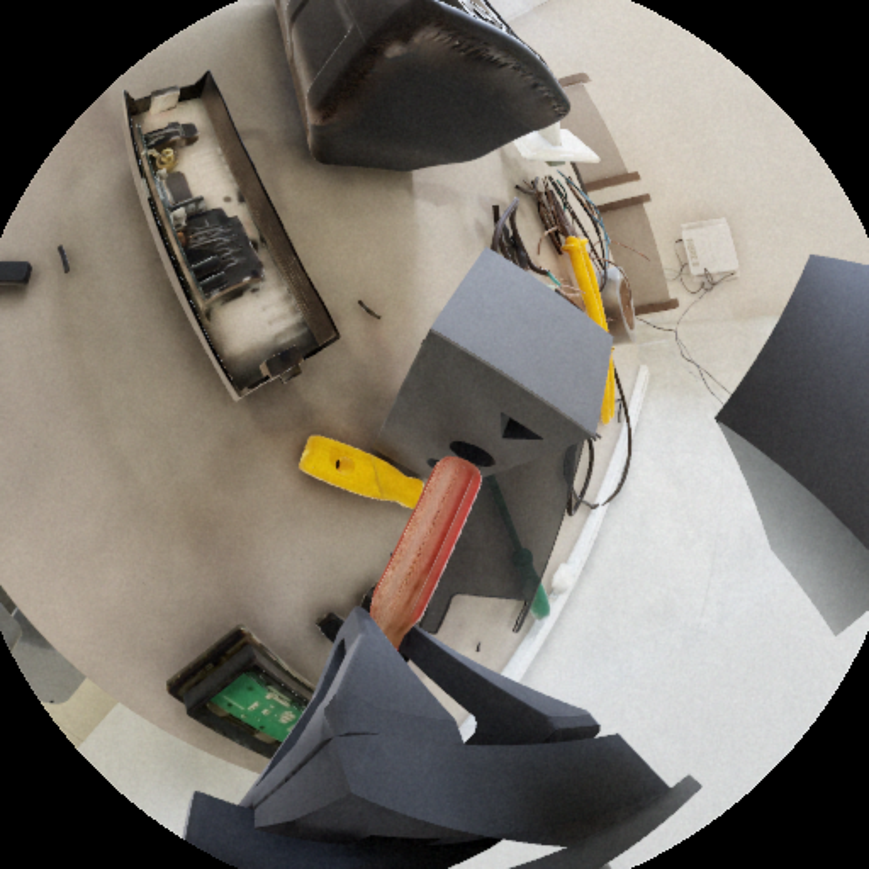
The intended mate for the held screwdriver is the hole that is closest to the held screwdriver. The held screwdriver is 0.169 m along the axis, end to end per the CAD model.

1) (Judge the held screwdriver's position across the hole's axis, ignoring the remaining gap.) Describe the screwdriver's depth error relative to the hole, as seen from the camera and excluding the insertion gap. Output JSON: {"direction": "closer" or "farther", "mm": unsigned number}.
{"direction": "closer", "mm": 5}

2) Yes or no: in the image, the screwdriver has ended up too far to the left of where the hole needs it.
Yes

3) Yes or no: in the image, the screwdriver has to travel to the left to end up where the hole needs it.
No

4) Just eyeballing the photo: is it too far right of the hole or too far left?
It's too far left.
